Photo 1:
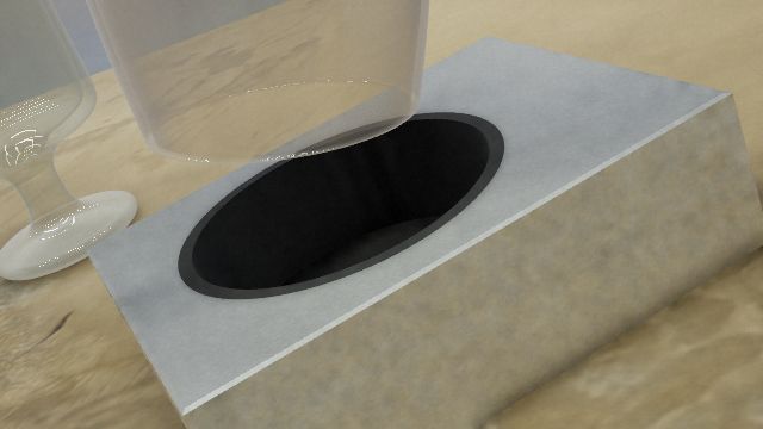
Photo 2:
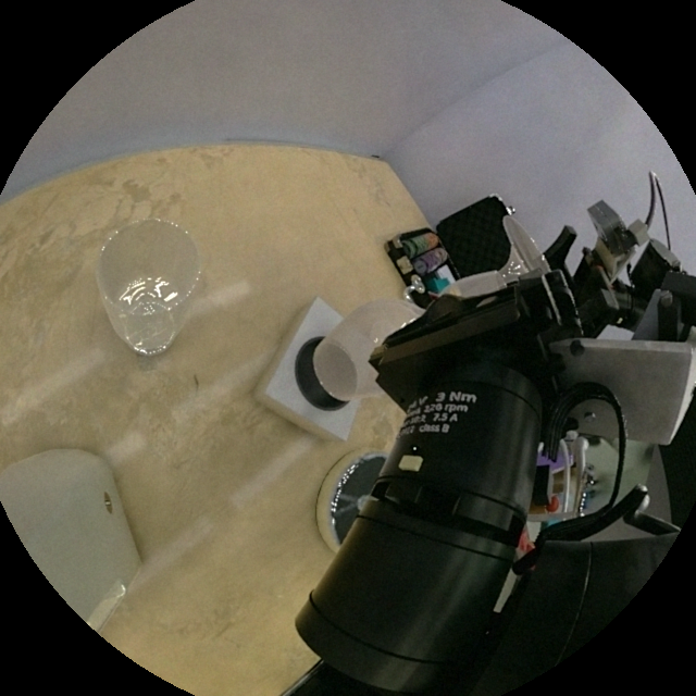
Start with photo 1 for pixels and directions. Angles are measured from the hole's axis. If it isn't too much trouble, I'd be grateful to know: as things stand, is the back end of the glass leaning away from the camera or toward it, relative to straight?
Away
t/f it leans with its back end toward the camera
false
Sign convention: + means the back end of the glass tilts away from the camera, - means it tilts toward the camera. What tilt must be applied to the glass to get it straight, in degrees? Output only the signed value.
-2
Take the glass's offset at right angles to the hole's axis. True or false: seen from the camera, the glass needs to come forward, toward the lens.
True
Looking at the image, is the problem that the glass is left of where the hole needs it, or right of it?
It's left of it.
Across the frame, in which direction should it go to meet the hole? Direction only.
right
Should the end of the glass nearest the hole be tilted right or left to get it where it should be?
right
